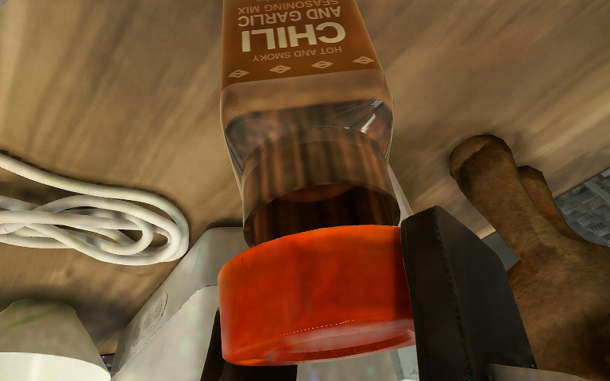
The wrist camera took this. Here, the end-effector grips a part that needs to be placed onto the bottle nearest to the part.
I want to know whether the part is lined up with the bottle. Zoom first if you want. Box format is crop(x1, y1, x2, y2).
crop(220, 51, 550, 381)
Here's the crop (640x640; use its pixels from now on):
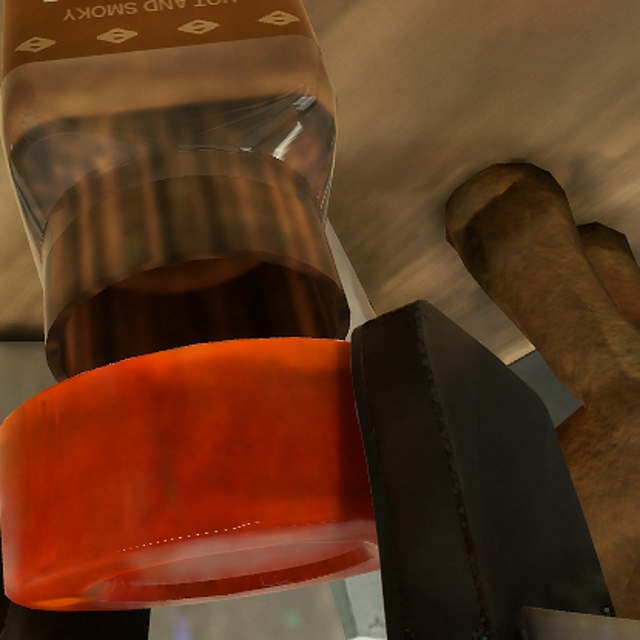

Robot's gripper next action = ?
Tilt the part's tail end 9° to the near side, pivoting on its leading end. Shift the part 5.1 mm to the far side. Then guide it straight on.
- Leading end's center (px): x=209, y=425
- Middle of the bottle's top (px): x=198, y=346
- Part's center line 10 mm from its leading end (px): x=224, y=520
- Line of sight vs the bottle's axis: 58°

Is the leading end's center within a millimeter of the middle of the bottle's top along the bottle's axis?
No
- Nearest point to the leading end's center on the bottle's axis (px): x=214, y=445
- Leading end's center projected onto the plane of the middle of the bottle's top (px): x=193, y=323
